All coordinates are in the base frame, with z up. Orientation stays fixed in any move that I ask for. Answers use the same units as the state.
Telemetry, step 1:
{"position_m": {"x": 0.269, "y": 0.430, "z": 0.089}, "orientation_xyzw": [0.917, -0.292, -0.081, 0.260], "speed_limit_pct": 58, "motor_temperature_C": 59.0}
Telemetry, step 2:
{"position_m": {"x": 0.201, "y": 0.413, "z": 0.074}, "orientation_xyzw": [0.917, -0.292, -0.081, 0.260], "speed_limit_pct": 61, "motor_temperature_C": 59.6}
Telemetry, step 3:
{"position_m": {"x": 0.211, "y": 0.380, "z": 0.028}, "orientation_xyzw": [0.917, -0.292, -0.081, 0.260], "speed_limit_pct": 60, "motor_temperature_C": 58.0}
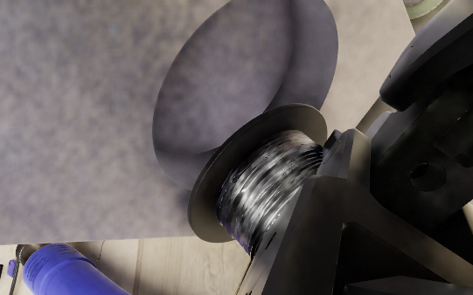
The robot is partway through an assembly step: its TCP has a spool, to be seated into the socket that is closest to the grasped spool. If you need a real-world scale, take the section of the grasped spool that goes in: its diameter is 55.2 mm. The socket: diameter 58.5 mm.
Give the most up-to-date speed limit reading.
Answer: 60%
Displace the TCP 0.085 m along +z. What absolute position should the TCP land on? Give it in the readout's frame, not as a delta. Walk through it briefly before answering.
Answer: Now at {"x": 0.211, "y": 0.380, "z": 0.028}
Move by {"x": 0.000, "y": 0.000, "z": 0.085}
x: 0.211 + 0.000 = 0.211
y: 0.380 + 0.000 = 0.380
z: 0.028 + 0.085 = 0.113
So: {"x": 0.211, "y": 0.380, "z": 0.113}
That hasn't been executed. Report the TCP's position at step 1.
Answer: {"x": 0.269, "y": 0.430, "z": 0.089}
